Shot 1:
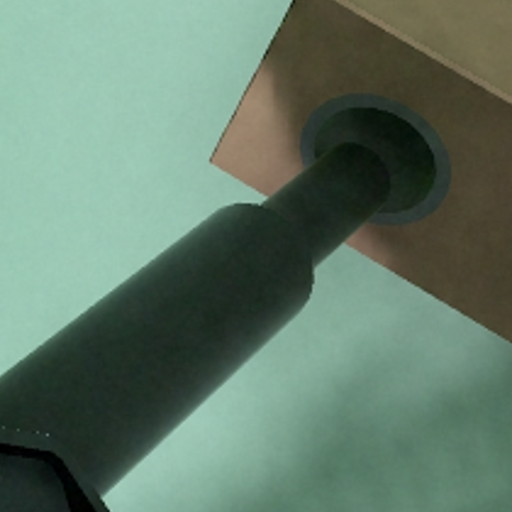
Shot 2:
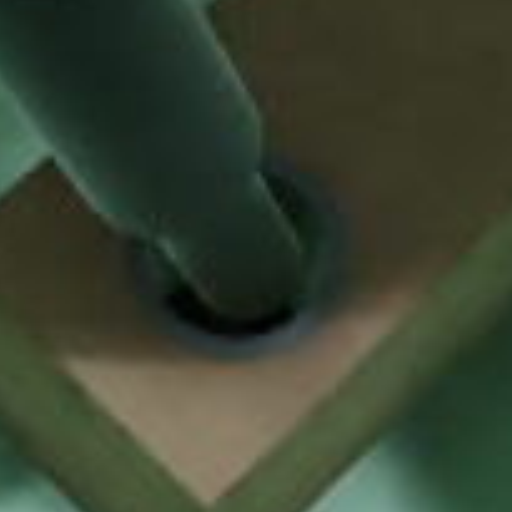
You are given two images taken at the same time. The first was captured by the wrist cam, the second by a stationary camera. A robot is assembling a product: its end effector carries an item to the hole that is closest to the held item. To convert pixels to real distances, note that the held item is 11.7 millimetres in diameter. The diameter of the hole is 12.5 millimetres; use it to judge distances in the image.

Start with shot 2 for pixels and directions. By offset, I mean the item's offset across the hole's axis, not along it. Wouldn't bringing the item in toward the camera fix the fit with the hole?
No

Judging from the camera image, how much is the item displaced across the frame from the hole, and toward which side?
1 mm toward the right

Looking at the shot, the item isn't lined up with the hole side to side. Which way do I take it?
Left

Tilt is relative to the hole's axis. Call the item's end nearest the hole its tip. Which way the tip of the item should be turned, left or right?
It should be turned to the left.

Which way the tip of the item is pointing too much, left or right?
It points too much to the right.

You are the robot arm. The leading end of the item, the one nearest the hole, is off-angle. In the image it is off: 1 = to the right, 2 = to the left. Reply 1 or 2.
1
